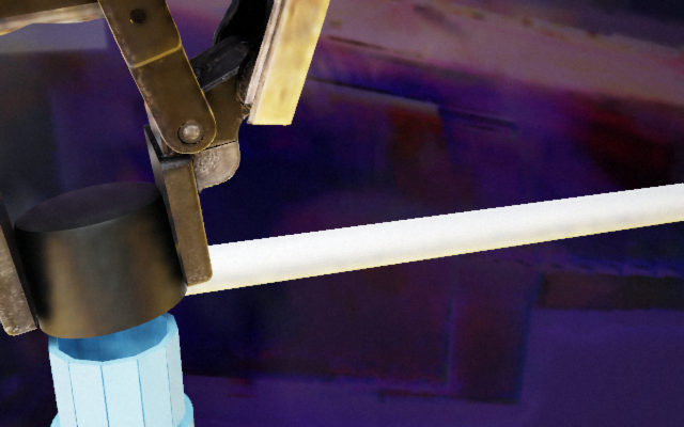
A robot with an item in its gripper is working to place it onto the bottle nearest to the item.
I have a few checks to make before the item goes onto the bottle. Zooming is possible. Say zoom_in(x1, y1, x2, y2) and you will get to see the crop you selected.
zoom_in(0, 160, 240, 400)
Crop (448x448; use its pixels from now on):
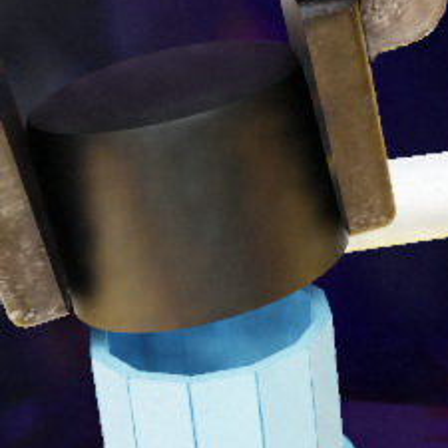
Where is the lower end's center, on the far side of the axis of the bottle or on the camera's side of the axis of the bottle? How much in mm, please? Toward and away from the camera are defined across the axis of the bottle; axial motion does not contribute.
far side, 5.3 mm
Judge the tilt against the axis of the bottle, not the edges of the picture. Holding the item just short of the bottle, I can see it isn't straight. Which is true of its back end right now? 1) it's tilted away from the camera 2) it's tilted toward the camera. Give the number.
1
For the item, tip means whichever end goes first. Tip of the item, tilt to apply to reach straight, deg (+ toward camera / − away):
-4°
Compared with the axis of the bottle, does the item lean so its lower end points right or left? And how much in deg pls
right, 8 degrees
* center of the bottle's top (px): (211, 321)
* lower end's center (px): (214, 266)
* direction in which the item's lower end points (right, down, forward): [0.15, 0.94, 0.32]
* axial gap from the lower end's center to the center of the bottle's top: 5.4 mm
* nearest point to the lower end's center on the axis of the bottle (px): (207, 285)
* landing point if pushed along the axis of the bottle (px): (218, 301)
